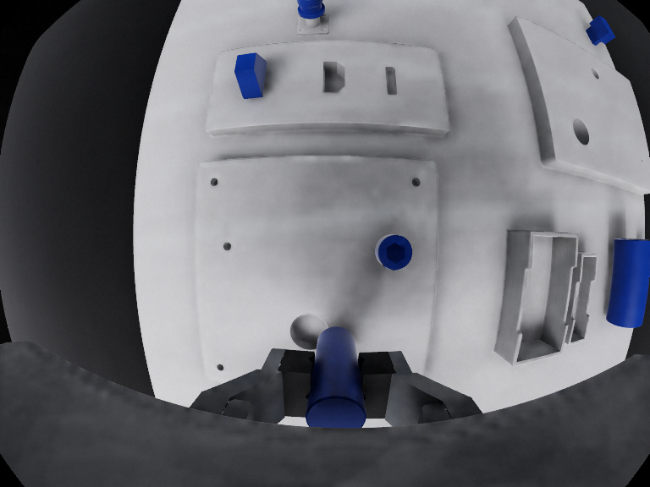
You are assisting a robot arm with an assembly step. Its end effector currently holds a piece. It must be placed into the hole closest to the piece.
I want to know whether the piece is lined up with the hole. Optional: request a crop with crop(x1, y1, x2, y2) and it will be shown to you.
crop(280, 280, 430, 430)
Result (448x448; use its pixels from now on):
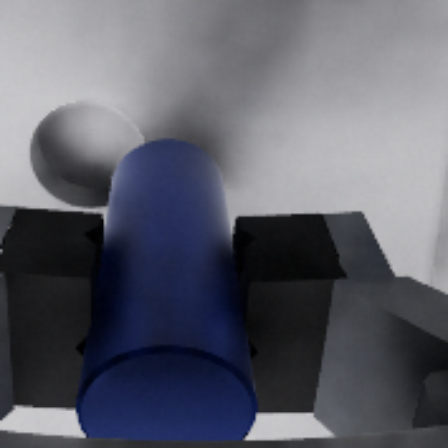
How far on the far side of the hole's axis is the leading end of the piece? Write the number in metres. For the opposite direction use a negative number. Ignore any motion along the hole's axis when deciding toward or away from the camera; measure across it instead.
0.0014
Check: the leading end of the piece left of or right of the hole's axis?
right
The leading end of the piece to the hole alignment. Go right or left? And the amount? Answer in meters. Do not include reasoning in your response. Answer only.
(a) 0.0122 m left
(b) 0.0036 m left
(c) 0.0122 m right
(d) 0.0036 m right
a
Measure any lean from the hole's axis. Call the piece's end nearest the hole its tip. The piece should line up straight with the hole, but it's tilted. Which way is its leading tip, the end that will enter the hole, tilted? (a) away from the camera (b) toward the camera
b
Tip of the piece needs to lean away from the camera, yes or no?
Yes
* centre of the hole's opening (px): [87, 156]
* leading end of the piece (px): [167, 188]
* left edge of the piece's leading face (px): [111, 181]
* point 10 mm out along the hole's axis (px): [80, 182]
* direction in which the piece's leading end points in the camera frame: [0.04, -0.08, 1.00]
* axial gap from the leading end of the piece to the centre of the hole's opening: 0.0047 m
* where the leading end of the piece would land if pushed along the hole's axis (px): [167, 176]
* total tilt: 2 degrees
